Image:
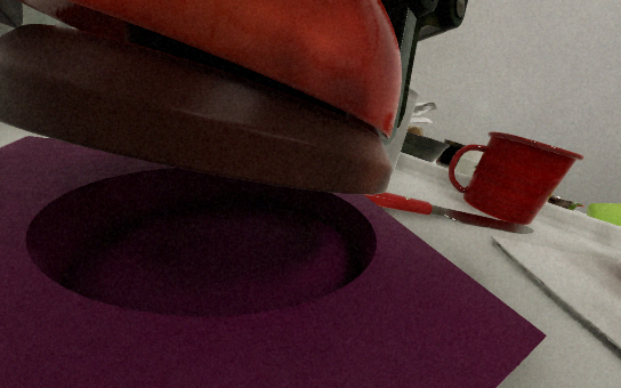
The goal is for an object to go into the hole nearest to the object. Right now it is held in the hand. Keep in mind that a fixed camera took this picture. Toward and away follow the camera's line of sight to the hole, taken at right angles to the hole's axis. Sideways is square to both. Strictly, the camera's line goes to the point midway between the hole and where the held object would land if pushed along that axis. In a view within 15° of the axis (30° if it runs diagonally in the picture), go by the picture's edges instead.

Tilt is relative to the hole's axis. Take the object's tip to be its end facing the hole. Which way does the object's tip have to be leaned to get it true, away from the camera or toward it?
Away

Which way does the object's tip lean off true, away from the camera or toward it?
Toward

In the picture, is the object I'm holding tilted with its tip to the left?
Yes

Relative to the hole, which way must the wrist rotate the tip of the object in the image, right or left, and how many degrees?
Right, 3 degrees

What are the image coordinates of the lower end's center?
(252, 156)

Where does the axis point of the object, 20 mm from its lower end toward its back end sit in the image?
(261, 68)

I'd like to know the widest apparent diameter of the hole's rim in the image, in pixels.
350

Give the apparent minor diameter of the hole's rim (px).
147

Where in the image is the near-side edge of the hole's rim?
(250, 313)

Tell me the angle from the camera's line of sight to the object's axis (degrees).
85

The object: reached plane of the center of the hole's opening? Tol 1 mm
no

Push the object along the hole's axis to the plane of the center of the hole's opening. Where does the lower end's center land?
(250, 210)
